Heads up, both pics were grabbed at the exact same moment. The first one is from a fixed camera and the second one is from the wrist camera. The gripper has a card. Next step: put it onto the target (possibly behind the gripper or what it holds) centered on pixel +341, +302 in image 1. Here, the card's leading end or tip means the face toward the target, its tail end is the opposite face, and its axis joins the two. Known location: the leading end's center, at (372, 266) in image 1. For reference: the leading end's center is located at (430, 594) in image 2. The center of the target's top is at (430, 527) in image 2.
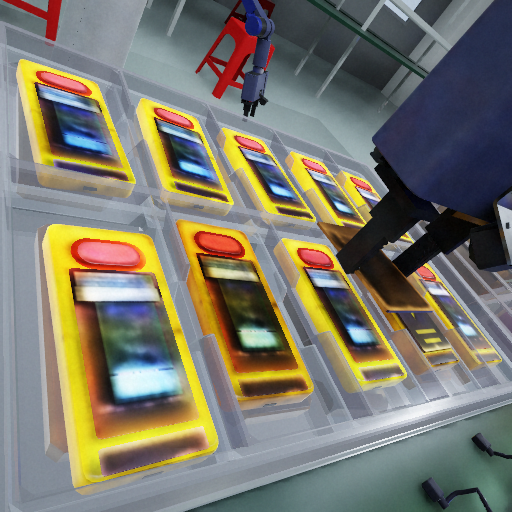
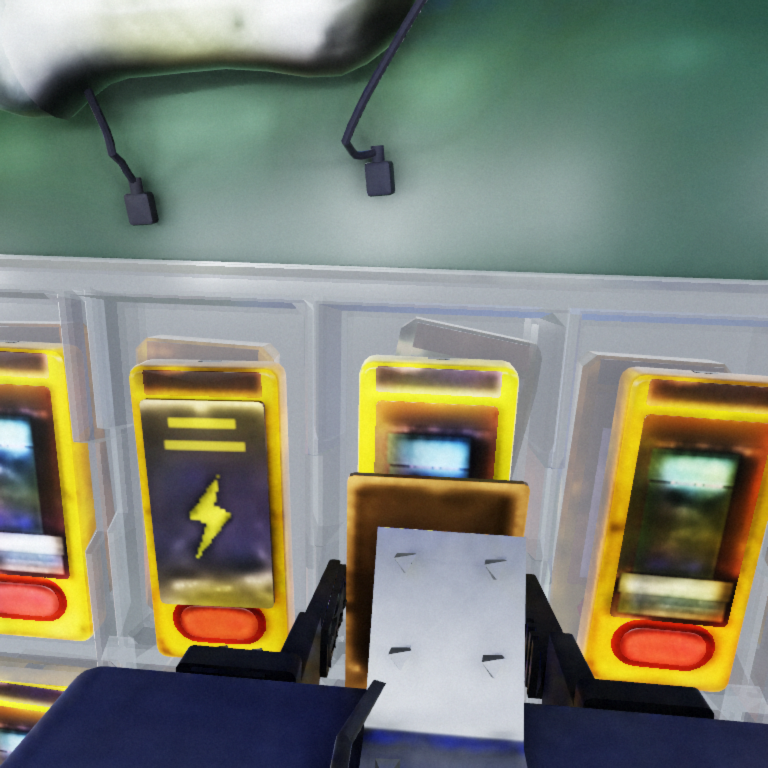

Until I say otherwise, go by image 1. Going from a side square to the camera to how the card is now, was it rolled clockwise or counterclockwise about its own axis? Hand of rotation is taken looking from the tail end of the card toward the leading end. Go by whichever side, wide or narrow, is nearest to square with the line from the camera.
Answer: clockwise

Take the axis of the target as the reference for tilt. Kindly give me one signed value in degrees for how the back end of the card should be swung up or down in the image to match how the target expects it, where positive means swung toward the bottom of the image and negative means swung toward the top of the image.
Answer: +6°

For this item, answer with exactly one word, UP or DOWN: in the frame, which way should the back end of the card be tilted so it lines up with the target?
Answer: DOWN

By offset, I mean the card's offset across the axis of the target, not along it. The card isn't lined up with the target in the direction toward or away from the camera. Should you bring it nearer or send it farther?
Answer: Nearer

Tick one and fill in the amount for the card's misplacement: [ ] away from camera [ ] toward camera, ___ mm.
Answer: Away from camera, 2.0 mm
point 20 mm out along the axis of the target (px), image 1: (359, 286)
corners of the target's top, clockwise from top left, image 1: (280, 236), (328, 244), (410, 376), (360, 384)
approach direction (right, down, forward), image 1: [-0.52, 0.66, 0.55]
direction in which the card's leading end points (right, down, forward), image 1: [-0.46, 0.73, 0.50]
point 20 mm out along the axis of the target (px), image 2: (430, 554)
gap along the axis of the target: 37.6 mm
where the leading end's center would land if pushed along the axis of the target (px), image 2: (429, 537)
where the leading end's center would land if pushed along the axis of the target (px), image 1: (339, 297)
